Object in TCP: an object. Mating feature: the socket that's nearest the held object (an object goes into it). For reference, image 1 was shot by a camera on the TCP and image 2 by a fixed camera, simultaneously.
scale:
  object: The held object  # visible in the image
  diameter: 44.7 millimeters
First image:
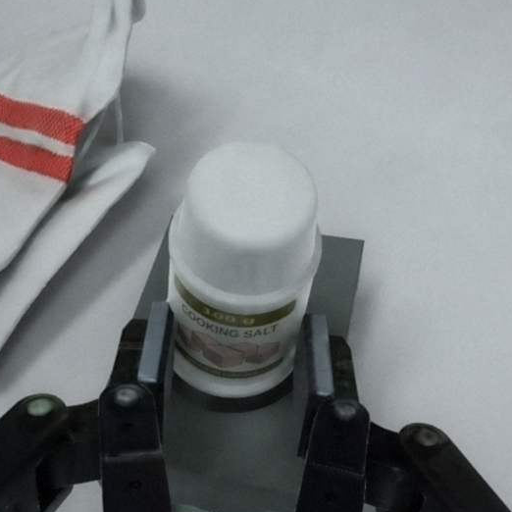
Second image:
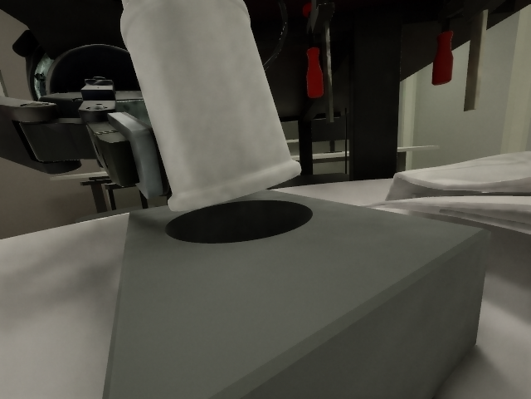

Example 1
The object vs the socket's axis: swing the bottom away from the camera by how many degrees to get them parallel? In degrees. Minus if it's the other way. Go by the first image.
-9
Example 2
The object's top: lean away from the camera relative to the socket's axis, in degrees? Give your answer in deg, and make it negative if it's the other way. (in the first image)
-9
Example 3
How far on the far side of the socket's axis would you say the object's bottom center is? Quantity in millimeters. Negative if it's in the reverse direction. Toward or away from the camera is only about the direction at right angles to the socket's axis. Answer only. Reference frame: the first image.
-0.4
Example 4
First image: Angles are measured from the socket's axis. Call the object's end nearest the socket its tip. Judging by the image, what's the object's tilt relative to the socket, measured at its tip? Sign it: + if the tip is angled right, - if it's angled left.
-6°
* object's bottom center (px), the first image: (232, 331)
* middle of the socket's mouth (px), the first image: (234, 346)
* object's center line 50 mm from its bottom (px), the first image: (245, 238)
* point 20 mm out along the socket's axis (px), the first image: (231, 308)
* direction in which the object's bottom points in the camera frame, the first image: [-0.07, 0.41, 0.91]
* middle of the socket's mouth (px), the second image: (241, 215)
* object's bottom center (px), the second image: (238, 190)
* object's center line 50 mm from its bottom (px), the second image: (191, 33)
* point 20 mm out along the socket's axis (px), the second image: (235, 156)
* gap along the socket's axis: 8.6 mm
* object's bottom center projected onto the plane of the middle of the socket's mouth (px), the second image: (240, 214)
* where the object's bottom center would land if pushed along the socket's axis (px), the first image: (234, 347)
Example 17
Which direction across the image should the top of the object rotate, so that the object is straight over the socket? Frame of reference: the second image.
Right
